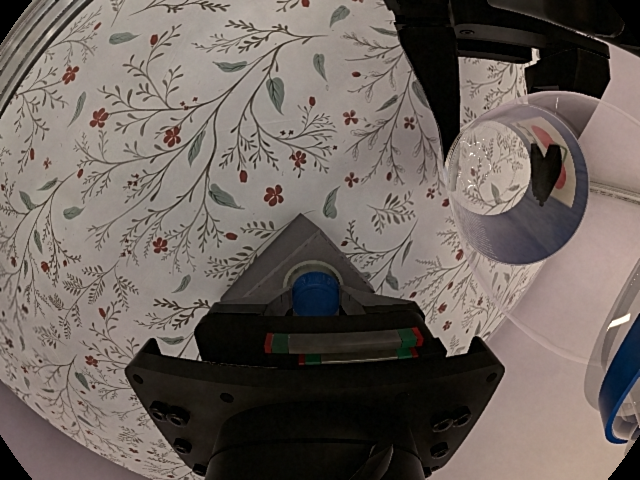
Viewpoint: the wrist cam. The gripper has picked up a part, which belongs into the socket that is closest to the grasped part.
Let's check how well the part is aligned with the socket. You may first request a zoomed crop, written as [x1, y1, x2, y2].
[260, 230, 370, 340]
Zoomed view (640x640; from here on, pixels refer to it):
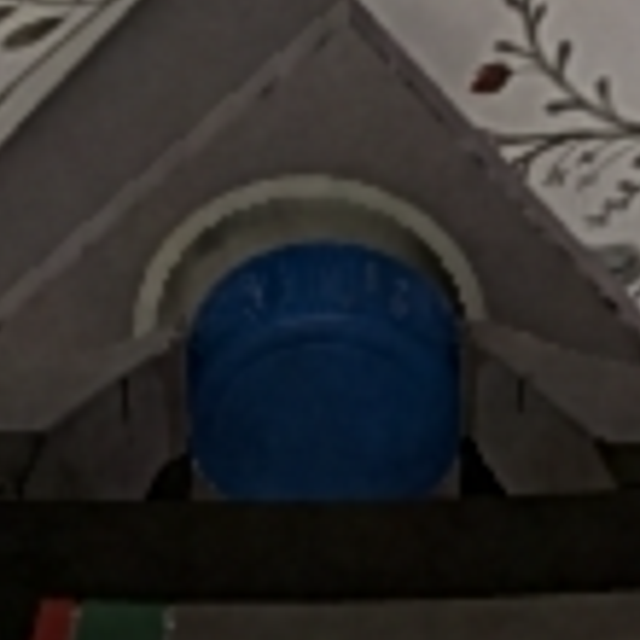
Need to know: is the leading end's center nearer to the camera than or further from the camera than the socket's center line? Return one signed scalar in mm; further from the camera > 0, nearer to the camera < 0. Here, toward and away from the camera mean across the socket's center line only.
0.1
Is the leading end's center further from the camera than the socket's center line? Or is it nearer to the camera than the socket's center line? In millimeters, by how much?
further, 0.1 mm
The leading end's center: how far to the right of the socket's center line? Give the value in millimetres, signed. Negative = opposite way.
1.7
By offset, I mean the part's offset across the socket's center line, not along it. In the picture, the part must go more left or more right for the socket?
More left
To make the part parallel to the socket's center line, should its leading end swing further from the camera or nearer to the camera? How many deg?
further, 9°
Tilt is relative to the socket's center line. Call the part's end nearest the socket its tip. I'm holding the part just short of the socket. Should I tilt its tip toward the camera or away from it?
Away from the camera.
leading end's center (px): (325, 358)
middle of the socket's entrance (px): (310, 341)
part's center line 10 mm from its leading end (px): (324, 416)
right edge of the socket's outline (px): (467, 351)
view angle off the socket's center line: 27°
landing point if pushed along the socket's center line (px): (325, 344)
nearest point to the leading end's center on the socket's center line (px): (309, 356)
